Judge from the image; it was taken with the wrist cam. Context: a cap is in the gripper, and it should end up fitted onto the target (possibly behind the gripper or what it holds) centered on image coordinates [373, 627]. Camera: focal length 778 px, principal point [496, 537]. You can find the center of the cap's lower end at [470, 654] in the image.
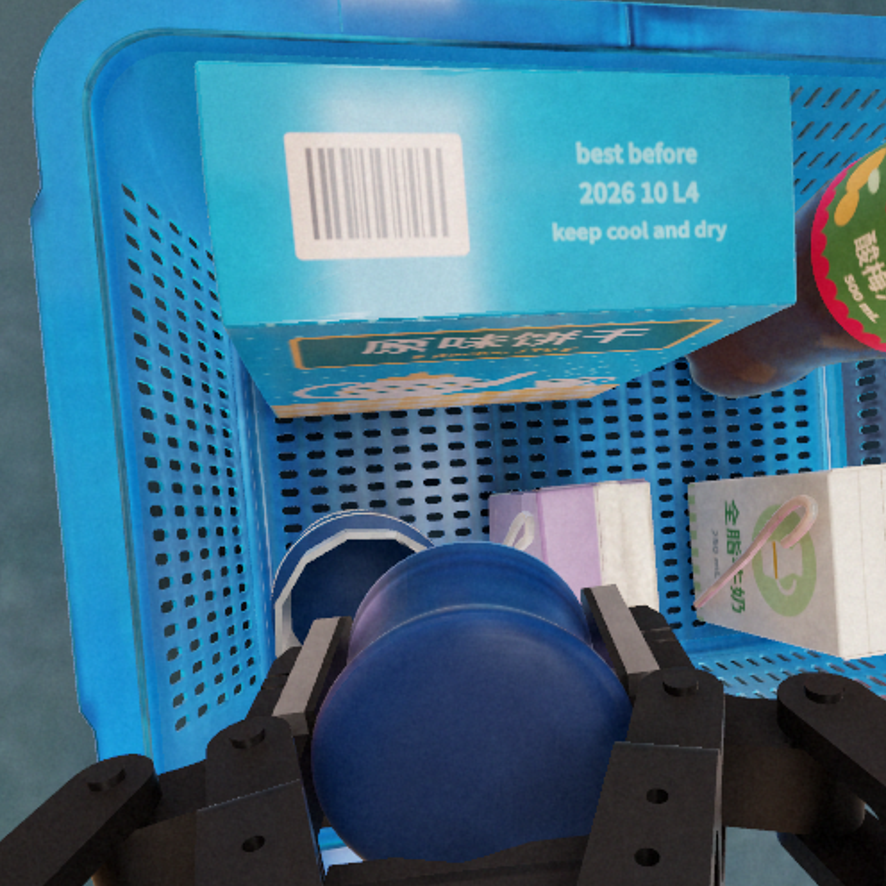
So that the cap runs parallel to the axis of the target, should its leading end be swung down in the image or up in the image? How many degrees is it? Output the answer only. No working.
down, 17°

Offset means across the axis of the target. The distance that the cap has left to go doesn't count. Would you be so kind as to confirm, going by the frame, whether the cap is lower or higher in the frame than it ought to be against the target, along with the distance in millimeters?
Lower, 3.7 mm

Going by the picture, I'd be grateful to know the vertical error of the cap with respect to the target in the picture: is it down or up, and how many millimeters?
Down, 3.7 mm

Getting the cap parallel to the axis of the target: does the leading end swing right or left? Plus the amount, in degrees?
left, 8°

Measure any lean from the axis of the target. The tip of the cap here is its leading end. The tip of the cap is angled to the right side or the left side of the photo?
It is angled to the right side.
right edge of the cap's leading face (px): [589, 658]
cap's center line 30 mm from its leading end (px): [476, 742]
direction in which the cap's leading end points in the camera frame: [-0.06, -0.32, 0.95]
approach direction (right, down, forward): [-0.21, -0.03, 0.98]

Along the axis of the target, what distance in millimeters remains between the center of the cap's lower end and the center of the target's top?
Hard to tell from nearly end-on: probably 11 to 28 mm. A look from the side would settle it.
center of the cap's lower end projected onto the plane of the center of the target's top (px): [458, 642]
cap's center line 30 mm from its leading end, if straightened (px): [503, 688]
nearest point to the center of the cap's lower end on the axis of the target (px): [377, 638]
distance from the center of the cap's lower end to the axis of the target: 18.3 mm
